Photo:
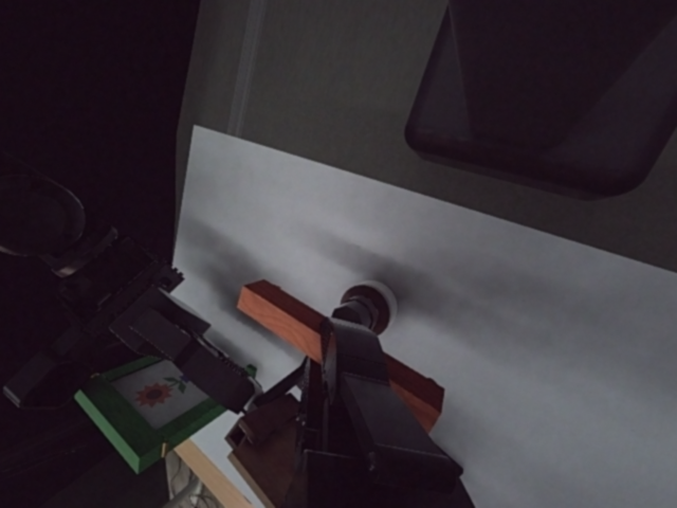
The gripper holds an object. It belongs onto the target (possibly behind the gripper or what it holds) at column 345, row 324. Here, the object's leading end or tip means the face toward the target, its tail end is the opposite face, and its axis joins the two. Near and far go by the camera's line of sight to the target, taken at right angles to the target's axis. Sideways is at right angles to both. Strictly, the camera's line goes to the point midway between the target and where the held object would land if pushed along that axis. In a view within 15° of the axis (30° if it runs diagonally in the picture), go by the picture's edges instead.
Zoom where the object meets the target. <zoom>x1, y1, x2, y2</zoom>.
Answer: <zoom>250, 250, 490, 490</zoom>
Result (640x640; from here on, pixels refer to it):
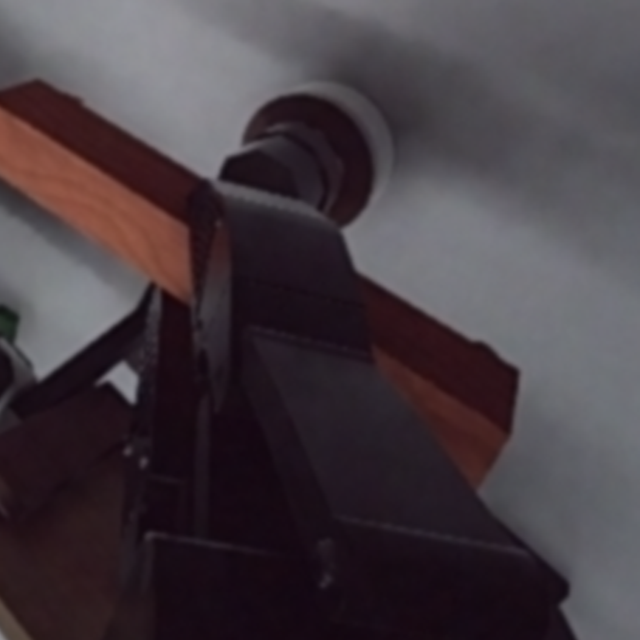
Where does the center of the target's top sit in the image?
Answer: (256, 198)
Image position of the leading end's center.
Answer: (259, 212)
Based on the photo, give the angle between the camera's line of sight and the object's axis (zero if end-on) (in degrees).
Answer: 33 degrees
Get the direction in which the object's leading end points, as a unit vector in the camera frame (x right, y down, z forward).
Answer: [0.43, -0.13, 0.89]
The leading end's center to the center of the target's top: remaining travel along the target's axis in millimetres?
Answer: 6.1 mm
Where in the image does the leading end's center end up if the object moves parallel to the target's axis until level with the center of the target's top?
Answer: (268, 205)
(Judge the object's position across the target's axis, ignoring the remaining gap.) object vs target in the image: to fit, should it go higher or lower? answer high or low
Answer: high
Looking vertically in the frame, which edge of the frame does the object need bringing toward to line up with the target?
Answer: The top edge
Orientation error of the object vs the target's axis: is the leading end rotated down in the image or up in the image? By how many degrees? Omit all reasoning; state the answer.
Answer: up, 3 degrees
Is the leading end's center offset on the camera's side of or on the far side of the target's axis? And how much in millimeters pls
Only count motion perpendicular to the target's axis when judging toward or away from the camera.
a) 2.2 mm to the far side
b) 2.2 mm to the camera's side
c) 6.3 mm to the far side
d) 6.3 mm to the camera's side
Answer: b
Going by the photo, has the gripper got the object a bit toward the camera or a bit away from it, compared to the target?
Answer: A bit toward the camera, 2.2 mm.
